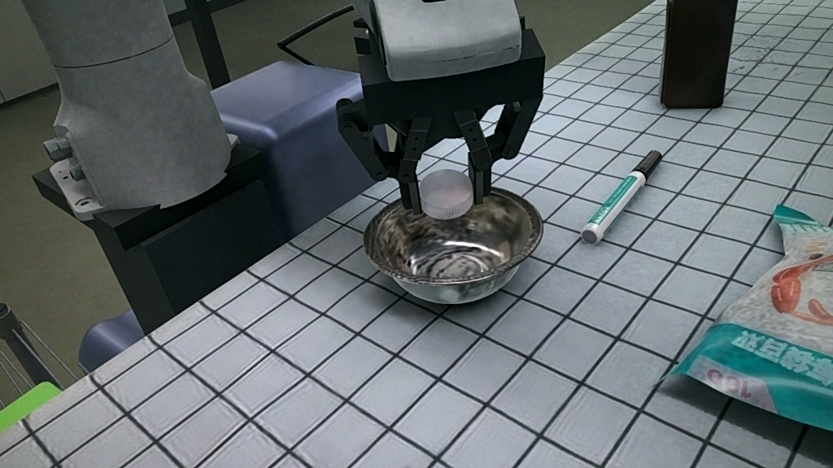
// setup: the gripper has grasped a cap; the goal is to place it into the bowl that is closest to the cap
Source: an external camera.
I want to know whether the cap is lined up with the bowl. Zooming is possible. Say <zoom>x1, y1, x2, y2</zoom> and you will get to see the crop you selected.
<zoom>240, 120, 560, 440</zoom>
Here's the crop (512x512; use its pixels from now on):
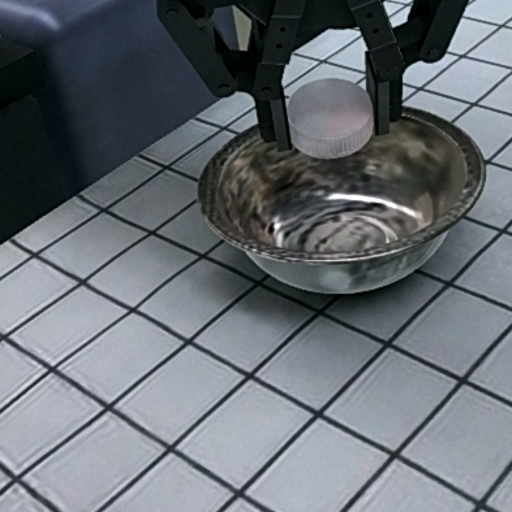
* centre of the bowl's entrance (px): (339,170)
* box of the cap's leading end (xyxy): [287, 99, 372, 158]
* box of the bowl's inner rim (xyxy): [213, 105, 469, 250]
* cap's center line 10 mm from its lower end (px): (329,113)
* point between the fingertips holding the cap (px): (329,122)
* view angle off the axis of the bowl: 57°
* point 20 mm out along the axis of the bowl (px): (335,134)
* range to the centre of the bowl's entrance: 47.8 cm
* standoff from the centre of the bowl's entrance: 13.0 mm
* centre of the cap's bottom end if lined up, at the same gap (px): (337,147)
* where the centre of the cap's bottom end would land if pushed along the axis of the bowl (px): (332,151)
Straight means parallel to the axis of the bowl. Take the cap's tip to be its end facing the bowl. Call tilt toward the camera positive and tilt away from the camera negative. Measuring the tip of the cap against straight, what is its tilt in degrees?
-13°
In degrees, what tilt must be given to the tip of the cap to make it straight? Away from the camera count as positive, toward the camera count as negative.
-13°
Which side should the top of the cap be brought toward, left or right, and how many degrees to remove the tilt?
Left, 2°
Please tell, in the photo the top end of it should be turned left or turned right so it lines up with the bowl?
left
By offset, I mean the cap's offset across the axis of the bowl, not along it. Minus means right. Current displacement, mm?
2.3 mm
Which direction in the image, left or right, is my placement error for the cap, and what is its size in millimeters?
Left, 2.3 mm
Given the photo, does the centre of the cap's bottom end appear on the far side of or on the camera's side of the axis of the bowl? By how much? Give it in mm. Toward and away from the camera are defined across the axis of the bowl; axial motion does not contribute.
far side, 17.9 mm
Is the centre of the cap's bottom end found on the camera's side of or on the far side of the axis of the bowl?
far side
